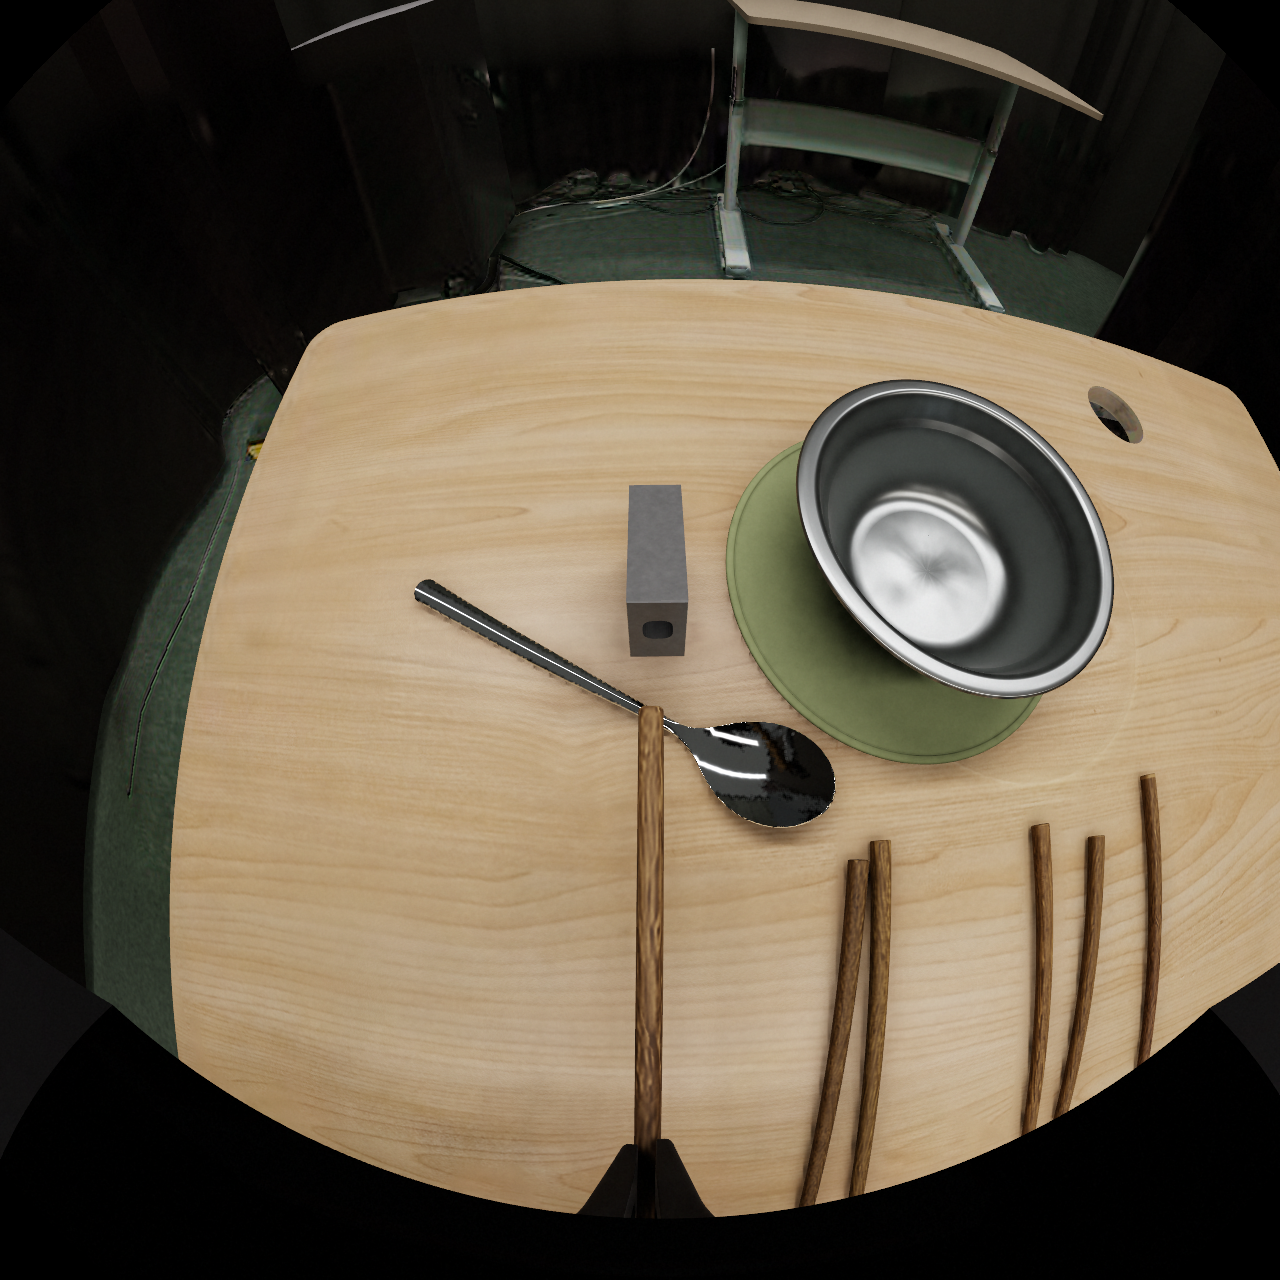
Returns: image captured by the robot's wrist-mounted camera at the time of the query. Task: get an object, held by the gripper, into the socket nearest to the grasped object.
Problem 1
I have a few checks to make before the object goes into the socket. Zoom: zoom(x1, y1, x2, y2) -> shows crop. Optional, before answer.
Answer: zoom(550, 540, 810, 800)
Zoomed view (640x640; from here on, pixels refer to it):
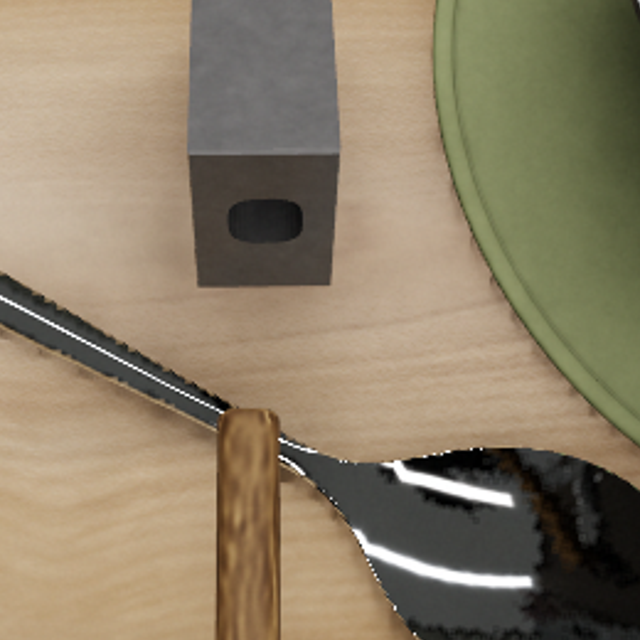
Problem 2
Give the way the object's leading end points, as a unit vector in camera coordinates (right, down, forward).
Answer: [0.01, -0.82, 0.57]
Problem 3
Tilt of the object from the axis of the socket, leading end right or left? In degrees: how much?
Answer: 0 degrees
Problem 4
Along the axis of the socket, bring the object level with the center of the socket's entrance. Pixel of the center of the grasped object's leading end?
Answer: (247, 239)
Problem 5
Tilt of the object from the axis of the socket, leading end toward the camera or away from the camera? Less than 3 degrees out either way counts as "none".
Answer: none
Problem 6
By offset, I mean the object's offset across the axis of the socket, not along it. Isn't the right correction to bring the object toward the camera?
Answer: Yes
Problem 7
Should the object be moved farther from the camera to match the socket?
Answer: No
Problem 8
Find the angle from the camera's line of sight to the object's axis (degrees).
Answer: 63 degrees
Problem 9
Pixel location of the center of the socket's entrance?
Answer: (265, 221)
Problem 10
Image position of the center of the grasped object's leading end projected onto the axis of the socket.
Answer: (267, 403)
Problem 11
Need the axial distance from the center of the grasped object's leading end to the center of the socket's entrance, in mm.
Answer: 25.7 mm
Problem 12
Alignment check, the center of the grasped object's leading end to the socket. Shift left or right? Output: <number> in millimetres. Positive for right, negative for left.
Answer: 2.2
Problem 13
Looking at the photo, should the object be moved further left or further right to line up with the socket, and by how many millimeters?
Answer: Further right, 2.2 mm
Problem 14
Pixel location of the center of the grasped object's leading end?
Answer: (248, 419)
